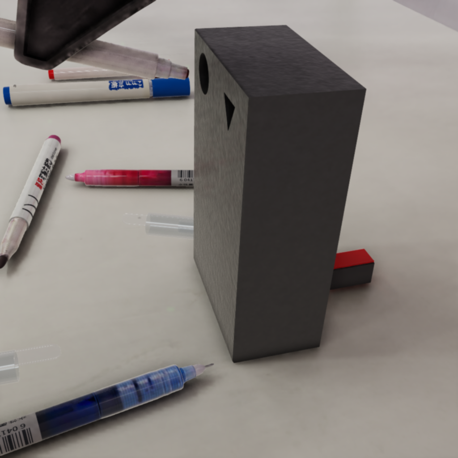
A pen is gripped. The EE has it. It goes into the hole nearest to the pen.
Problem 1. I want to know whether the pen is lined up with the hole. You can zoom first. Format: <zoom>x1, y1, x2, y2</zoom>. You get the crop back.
<zoom>90, 0, 230, 140</zoom>
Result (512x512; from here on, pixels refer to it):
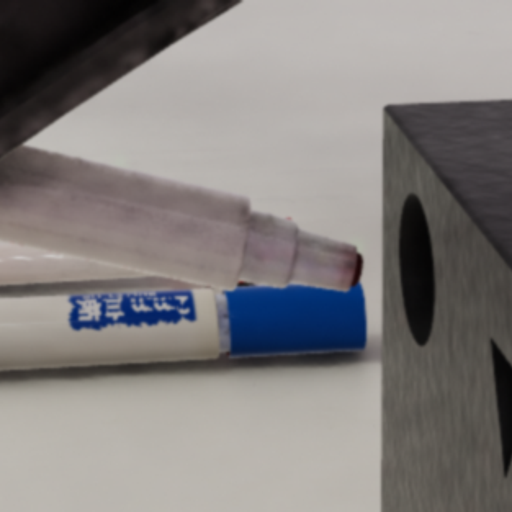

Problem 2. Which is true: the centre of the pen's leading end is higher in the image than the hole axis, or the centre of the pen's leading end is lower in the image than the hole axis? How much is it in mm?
0.3 mm higher

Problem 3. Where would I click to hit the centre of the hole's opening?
[416, 270]

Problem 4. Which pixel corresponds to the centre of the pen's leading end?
[361, 270]

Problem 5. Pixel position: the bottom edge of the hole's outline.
[421, 346]

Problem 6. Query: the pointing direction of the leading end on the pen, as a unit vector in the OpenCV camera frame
[0.95, 0.14, 0.26]

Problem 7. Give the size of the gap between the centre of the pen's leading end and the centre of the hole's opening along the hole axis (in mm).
5.8

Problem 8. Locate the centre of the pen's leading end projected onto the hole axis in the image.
[362, 273]

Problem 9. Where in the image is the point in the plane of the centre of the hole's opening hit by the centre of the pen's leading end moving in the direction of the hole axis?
[415, 267]
